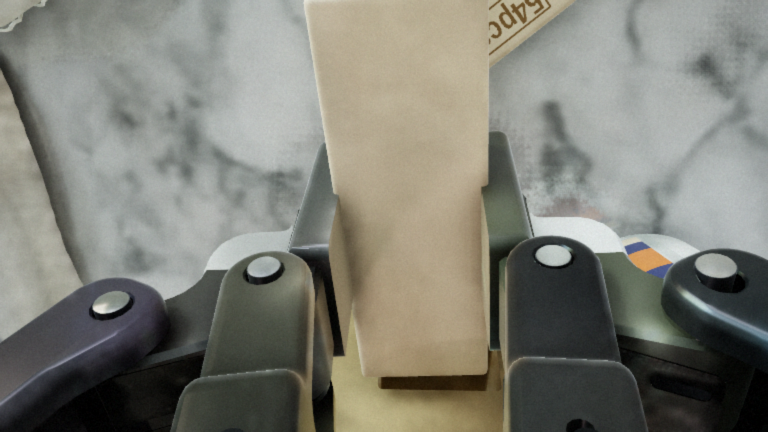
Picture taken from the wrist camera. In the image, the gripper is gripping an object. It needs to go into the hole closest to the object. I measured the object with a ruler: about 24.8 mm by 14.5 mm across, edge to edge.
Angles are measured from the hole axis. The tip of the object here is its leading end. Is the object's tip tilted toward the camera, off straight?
Yes.
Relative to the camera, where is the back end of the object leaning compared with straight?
Away from the camera
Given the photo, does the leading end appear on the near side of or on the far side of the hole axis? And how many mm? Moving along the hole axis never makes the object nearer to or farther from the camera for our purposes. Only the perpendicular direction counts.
2.0 mm to the near side
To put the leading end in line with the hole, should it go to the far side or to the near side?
Far side
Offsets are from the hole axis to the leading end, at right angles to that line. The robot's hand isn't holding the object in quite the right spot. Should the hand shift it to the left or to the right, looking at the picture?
It should shift it to the right.
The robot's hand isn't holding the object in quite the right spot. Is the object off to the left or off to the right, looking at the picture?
It's off to the left.
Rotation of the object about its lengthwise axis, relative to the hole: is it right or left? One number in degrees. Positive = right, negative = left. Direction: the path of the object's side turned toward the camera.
-1
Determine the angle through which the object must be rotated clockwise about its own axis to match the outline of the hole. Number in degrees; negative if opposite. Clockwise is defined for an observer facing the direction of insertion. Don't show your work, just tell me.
-1
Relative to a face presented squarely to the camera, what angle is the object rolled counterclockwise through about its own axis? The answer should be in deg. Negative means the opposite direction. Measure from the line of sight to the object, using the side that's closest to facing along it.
-3
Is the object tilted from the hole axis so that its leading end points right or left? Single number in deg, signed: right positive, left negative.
5
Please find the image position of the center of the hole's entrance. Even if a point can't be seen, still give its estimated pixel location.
(438, 360)
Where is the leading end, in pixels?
(424, 350)
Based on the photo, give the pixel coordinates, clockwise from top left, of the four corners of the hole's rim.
(380, 331), (494, 333), (502, 391), (377, 389)
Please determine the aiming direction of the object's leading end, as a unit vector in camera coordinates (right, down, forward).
[0.09, 0.82, 0.57]
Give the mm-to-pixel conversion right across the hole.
4.7
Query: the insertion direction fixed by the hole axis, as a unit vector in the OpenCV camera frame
[0.01, 0.77, 0.64]
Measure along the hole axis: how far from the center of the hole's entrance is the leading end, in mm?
5.2 mm
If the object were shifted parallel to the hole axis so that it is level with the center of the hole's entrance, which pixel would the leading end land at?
(423, 366)
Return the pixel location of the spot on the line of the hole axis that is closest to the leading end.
(439, 344)
